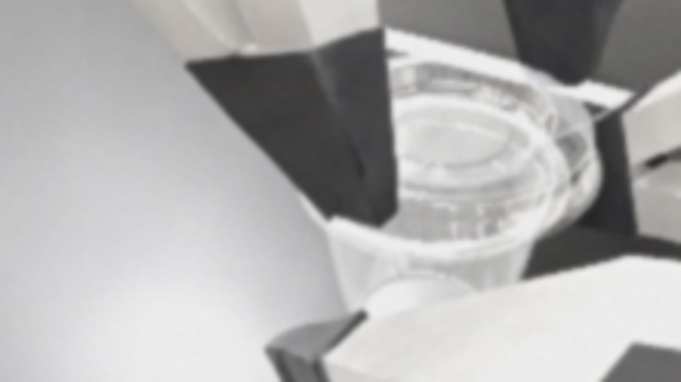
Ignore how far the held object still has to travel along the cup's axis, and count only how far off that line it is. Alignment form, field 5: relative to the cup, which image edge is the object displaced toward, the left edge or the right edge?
Right edge
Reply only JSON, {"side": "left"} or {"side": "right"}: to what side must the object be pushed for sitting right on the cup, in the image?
{"side": "left"}
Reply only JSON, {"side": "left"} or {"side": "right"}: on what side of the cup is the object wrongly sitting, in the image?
{"side": "right"}
